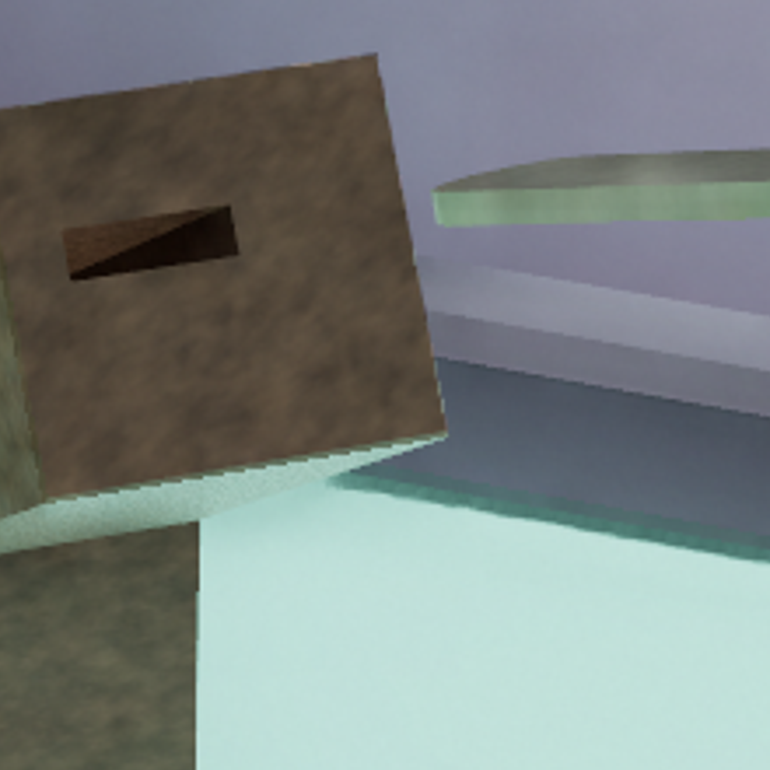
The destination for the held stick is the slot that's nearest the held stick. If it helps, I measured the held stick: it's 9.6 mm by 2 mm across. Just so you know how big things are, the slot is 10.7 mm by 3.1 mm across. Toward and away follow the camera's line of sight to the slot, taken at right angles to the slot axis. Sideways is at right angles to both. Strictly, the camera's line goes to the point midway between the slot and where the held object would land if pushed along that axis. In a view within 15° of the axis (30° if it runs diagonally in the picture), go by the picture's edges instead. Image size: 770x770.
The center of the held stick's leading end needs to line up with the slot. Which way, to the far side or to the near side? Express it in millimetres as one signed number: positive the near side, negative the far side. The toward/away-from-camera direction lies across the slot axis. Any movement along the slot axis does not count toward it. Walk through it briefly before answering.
Leading end at (474, 192), slot at (150, 242)
Gap along the axis ≈ 21.4 mm
Pushed straight in, it lands at (350, 242)
Its miss has a component of 183.9 px to the far side
Scale that way ≈ 15.68 px/mm
Offset = 183.9 / 15.68 = 11.7 mm
=> 11.7
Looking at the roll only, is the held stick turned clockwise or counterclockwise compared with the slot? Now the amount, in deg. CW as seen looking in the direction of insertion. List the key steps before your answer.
Across its leading end, its midline runs from (471, 175) to (478, 209)
Matched to the slot, that would run from (472, 175) to (476, 209)
So it's rolled about 5° counterclockwise
=> 5 deg counterclockwise
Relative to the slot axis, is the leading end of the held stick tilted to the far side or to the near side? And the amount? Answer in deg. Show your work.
Leading end at (474, 192)
20 mm back along its center line: (650, 186)
If it were straight, that would be at (600, 140)
The difference has a component of 31.6 px to the far side
At about 16.5 px/mm, that's 31.6 / 16.5 = 1.9 mm
Its back end leans asin(1.9 / 20) = 5° that way, so its leading end points to the near side
=> 5 deg to the near side
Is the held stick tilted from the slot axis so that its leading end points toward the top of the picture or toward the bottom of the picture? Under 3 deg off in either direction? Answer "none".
Up
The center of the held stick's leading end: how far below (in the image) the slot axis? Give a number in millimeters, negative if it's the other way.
4.7
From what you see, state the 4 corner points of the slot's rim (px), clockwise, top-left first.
(61, 230), (230, 204), (239, 255), (70, 281)
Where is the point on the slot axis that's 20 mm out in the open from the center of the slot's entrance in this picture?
(259, 195)
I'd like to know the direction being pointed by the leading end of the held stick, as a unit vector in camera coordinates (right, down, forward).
[-0.54, 0.02, 0.84]
